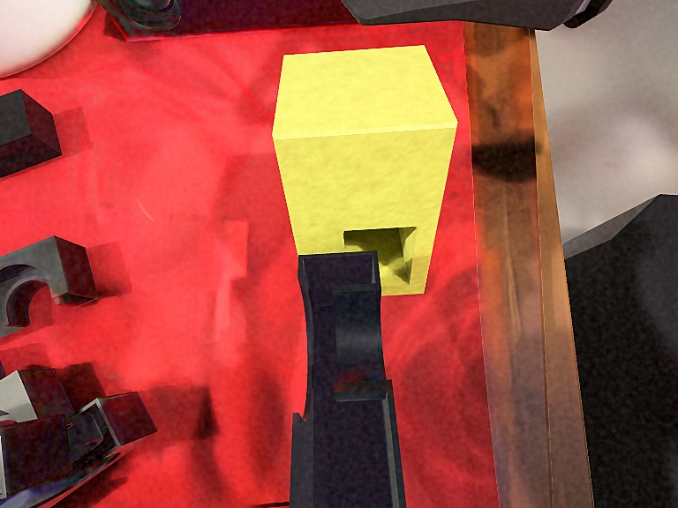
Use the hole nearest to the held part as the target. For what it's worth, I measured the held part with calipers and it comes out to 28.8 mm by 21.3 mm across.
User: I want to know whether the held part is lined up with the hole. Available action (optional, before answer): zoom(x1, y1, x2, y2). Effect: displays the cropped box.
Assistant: zoom(160, 88, 580, 508)
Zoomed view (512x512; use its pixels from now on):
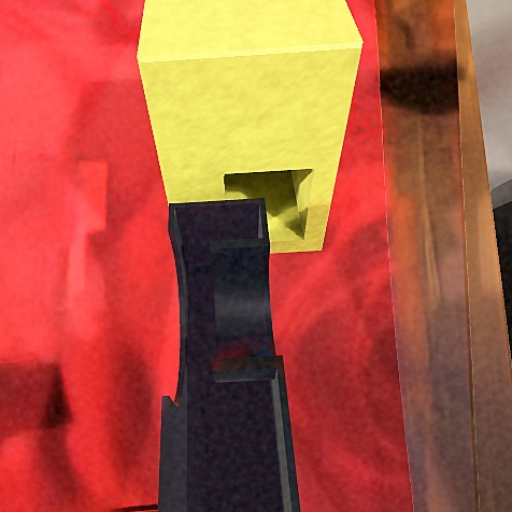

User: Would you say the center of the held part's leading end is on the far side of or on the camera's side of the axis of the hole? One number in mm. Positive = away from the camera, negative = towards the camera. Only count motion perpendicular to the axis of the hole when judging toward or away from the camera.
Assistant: -5.8

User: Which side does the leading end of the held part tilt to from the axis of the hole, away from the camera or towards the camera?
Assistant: Towards
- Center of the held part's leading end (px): (220, 234)
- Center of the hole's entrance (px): (267, 209)
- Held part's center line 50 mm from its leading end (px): (229, 466)
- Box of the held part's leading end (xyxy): [168, 197, 264, 265]
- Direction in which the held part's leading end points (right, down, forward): [-0.03, -0.81, 0.59]
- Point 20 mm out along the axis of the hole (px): (275, 273)
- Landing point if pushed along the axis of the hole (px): (218, 200)
